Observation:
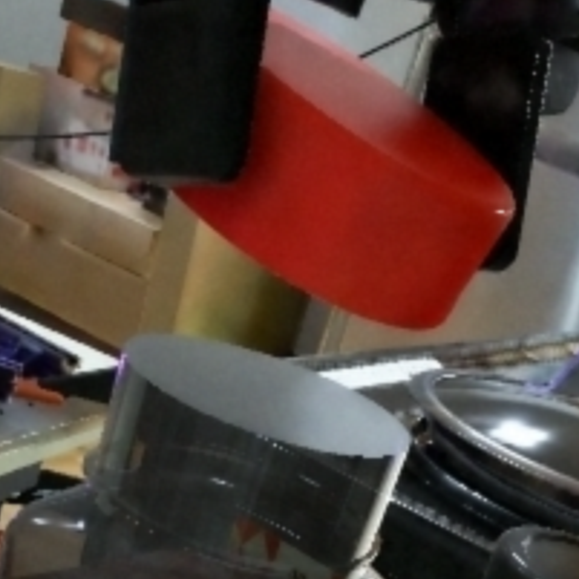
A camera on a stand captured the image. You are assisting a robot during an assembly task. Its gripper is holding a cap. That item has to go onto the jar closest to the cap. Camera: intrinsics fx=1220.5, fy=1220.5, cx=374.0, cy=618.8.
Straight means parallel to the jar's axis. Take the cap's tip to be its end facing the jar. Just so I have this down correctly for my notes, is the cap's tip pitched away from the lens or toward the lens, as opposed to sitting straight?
Away
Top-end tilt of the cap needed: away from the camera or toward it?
The top end needs tilting 9° away from the camera.
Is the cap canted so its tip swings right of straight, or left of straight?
Left
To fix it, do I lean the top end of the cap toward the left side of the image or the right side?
Left side
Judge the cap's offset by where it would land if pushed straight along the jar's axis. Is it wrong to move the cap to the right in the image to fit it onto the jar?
No
